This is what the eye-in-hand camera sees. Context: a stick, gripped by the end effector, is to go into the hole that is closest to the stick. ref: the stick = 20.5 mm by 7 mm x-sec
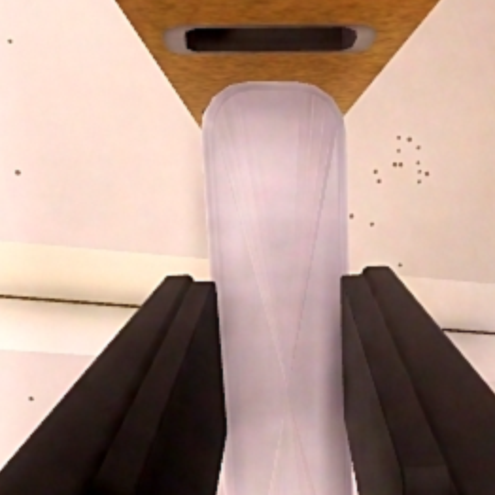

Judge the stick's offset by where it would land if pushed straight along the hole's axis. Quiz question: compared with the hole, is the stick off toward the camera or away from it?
Away from it

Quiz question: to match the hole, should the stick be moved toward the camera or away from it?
Toward it
